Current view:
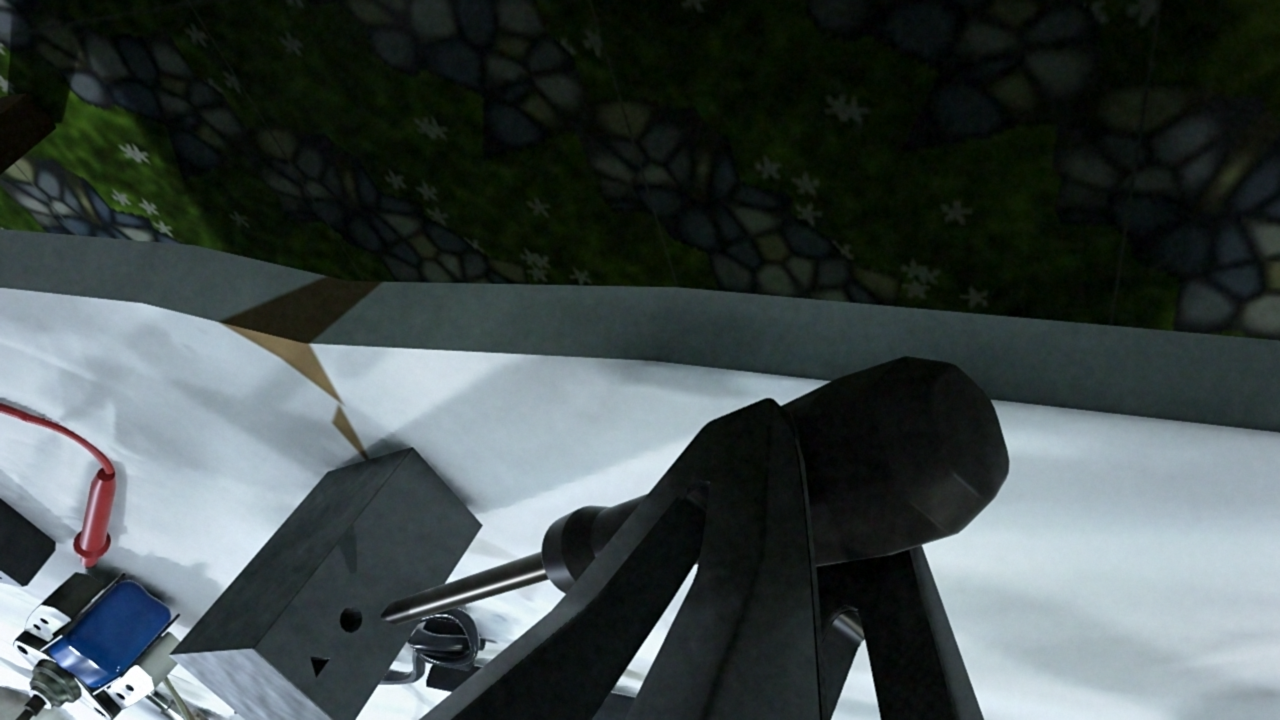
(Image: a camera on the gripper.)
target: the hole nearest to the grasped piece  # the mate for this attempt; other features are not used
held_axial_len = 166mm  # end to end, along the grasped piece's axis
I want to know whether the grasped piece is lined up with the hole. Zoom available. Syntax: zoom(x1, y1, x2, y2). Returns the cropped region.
zoom(340, 550, 490, 700)
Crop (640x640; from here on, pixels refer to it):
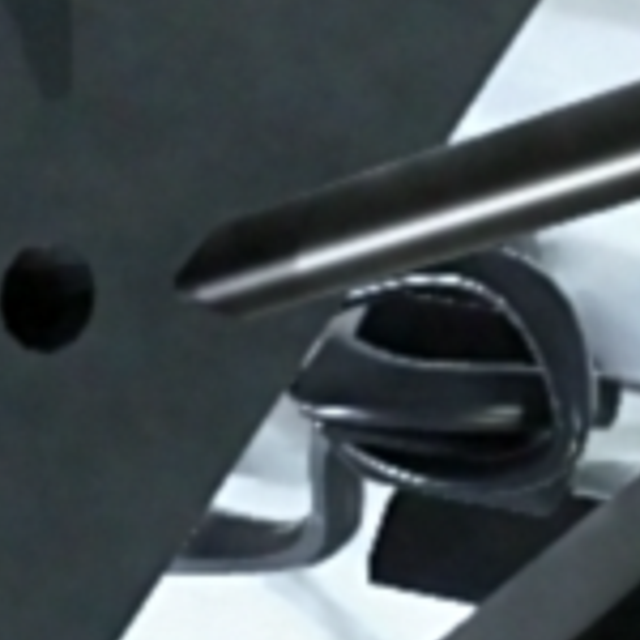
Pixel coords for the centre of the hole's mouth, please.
[47, 296]
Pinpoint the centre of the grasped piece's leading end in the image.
[188, 284]
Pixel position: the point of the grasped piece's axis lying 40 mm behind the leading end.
[534, 172]
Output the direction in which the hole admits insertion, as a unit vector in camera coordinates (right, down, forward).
[-0.76, 0.23, 0.61]
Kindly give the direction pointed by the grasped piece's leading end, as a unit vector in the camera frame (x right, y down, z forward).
[-0.64, 0.34, 0.69]
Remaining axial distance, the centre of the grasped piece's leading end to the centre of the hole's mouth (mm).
11.0 mm
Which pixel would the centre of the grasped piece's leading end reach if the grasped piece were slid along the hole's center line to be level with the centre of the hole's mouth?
[82, 295]
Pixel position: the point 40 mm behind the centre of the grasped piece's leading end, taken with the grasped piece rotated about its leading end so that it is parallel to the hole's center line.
[634, 238]
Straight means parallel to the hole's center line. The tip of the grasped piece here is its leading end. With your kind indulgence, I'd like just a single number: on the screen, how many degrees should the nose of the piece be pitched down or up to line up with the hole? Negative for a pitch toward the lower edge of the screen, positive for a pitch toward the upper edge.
+5°
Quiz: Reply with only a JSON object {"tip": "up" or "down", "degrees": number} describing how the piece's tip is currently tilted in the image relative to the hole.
{"tip": "down", "degrees": 5}
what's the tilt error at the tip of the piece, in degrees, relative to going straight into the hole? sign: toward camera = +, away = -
-9°
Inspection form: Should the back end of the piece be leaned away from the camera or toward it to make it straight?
The back end should be leaned 9° away from the camera.
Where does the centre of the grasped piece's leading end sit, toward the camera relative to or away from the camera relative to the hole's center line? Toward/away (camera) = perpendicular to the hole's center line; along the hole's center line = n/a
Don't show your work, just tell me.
away
